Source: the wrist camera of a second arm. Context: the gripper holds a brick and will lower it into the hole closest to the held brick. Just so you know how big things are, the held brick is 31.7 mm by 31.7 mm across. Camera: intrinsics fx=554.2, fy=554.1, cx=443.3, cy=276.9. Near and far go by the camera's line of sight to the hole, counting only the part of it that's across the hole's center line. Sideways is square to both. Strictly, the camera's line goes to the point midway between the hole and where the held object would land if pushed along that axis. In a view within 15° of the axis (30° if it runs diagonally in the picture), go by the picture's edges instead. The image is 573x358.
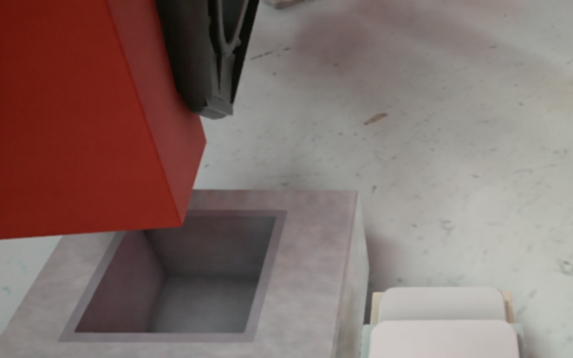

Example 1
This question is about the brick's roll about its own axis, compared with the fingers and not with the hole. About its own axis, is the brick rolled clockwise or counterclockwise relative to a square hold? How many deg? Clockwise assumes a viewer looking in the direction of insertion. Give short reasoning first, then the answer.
Across its lower end, its midline runs from (17, 190) to (196, 179)
Square in the fingers, that would run from (24, 182) to (192, 187)
So it's rolled about 10° counterclockwise
Answer: 10° counterclockwise
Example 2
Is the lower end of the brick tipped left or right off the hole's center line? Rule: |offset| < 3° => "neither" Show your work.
Lower end at (108, 185)
30 mm back along its center line: (38, 18)
If it were straight, that would be at (19, 29)
The difference has a component of 23.1 px right
At about 7.41 px/mm, that's 23.1 / 7.41 = 3.1 mm
Its back end leans asin(3.1 / 30) = 6° that way, so its lower end points left
Answer: left
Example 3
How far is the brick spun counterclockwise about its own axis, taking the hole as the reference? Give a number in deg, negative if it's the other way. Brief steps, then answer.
Across its lower end, its midline runs from (17, 190) to (196, 179)
Matched to the hole, that would run from (23, 182) to (192, 187)
So it's rolled about 10° counterclockwise
Answer: +10
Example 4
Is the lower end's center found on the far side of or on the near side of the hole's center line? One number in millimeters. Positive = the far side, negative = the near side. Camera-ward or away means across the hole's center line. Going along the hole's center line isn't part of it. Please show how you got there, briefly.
Lower end at (108, 185), hole at (184, 269)
Gap along the axis ≈ 19.0 mm
Pushed straight in, it lands at (147, 253)
Its miss has a component of 29.4 px to the far side
Scale that way ≈ 3.2 px/mm
Offset = 29.4 / 3.2 = 9.2 mm
Answer: +9.2
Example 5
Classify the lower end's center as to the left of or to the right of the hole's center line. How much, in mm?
4.8 mm left
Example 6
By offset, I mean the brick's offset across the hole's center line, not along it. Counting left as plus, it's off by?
4.8 mm
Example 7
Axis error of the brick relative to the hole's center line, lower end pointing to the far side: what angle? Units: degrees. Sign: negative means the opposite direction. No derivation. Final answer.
-6
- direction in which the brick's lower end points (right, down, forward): [-0.04, 0.75, 0.66]
